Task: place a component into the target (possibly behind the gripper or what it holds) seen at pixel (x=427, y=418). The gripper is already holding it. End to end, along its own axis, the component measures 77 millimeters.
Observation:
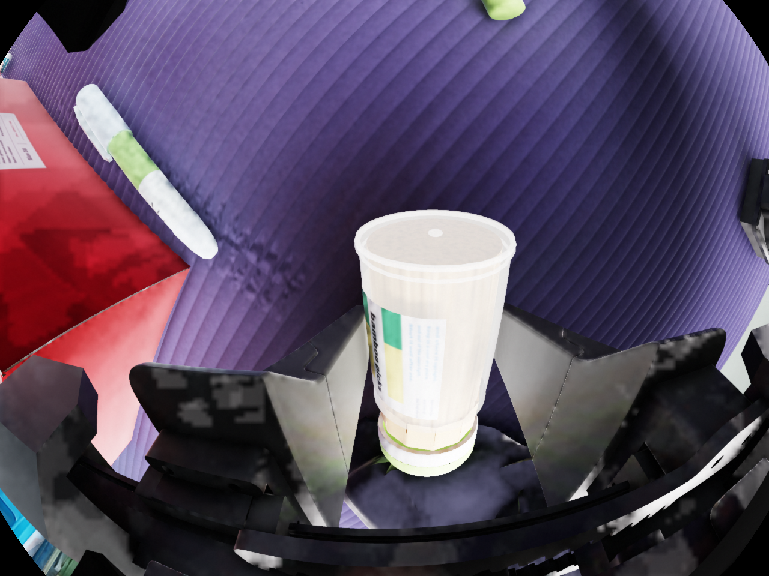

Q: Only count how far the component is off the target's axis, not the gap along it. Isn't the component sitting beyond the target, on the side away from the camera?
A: No

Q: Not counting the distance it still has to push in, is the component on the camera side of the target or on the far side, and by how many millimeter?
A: On the camera side, 5.3 mm.

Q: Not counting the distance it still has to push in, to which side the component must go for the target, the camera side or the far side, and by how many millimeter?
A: To the far side, 5.3 mm.

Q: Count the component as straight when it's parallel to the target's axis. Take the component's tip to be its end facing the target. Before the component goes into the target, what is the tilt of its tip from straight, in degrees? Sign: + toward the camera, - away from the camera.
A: -12°

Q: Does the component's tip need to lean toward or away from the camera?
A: It needs to lean toward the camera.

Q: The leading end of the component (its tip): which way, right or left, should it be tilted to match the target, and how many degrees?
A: Right, 2°
